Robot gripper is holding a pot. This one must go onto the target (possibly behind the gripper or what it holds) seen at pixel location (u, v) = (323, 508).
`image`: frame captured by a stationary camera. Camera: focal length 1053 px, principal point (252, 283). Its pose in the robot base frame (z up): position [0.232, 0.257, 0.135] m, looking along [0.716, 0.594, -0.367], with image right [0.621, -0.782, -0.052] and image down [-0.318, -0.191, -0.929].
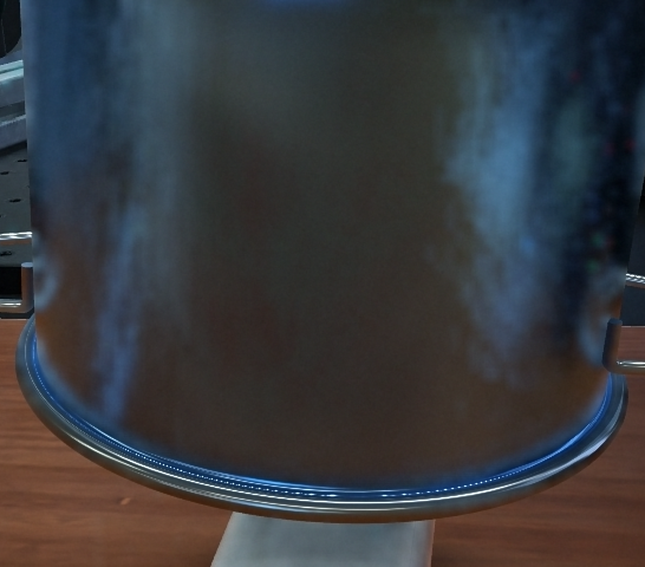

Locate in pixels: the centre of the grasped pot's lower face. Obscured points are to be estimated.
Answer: (316, 354)
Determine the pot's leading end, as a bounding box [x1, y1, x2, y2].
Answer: [15, 250, 626, 527]
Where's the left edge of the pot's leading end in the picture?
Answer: (23, 340)
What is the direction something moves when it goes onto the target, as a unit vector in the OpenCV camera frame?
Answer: [0.05, 0.93, 0.37]
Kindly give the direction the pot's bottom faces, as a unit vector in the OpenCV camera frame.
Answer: [-0.03, 0.92, 0.39]
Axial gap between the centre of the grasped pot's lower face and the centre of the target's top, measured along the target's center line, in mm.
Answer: 34.9 mm
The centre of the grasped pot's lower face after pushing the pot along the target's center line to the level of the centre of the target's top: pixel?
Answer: (322, 530)
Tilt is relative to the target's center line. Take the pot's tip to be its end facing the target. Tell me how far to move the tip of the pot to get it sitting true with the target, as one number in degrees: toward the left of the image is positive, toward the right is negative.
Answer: -5°
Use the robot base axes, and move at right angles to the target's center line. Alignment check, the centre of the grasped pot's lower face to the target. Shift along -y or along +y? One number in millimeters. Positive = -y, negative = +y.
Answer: -3.7
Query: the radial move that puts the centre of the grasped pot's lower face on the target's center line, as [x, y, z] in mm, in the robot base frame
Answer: [5.7, 3.7, 0.0]
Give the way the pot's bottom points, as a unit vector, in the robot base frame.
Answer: [-0.04, 0.08, -1.00]
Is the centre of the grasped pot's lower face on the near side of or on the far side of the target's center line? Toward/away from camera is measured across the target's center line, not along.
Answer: near side
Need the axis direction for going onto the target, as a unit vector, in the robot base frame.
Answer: [0.00, 0.00, -1.00]
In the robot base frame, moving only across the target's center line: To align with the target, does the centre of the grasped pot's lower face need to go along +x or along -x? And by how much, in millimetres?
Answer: +x, 5.7 mm
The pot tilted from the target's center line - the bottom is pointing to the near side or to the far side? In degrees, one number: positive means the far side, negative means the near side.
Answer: +1
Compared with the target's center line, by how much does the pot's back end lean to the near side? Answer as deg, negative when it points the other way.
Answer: +1
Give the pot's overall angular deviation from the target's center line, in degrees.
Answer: 5°
